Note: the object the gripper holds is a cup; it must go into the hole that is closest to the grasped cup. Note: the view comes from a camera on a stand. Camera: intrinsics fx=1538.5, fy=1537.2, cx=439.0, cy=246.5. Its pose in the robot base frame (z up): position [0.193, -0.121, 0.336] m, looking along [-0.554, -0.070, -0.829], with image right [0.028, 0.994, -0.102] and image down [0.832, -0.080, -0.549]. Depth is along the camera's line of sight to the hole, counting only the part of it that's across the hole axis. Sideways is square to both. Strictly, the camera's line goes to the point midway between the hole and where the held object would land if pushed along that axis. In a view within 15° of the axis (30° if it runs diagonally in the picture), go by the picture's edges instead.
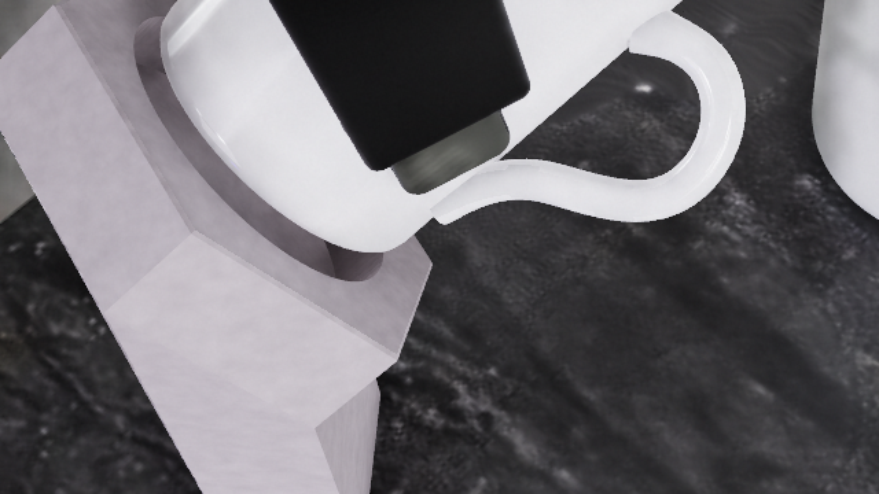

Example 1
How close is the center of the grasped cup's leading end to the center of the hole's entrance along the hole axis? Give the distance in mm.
4.5 mm
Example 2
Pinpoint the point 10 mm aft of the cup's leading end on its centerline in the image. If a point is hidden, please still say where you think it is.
(315, 100)
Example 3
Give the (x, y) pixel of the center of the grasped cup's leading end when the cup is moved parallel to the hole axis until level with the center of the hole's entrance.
(268, 146)
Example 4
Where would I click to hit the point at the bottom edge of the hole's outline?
(379, 270)
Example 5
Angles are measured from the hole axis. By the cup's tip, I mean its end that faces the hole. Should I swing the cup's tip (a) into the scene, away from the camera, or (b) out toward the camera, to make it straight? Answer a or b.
b
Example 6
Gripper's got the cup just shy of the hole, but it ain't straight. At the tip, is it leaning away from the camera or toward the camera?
Away
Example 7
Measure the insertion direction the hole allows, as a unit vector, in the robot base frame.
[0.31, -0.79, -0.52]
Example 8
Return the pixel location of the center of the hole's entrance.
(264, 146)
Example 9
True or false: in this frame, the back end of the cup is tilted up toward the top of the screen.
True
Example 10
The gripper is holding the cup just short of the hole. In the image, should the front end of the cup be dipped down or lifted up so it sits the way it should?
up
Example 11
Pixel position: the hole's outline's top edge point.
(147, 19)
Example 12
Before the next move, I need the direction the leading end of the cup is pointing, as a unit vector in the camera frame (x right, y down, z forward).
[-0.69, 0.63, 0.36]
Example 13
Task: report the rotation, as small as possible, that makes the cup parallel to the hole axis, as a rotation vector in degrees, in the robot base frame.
[-3, -1, 0]
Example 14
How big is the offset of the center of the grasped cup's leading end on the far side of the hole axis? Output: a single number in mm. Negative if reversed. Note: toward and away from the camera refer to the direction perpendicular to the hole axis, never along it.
1.7
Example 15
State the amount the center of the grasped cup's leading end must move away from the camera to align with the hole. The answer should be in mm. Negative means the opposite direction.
-1.7
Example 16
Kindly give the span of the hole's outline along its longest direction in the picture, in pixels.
342 px
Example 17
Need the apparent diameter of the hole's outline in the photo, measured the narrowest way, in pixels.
121 px
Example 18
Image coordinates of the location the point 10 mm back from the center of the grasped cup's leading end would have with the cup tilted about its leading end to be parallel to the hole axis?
(317, 101)
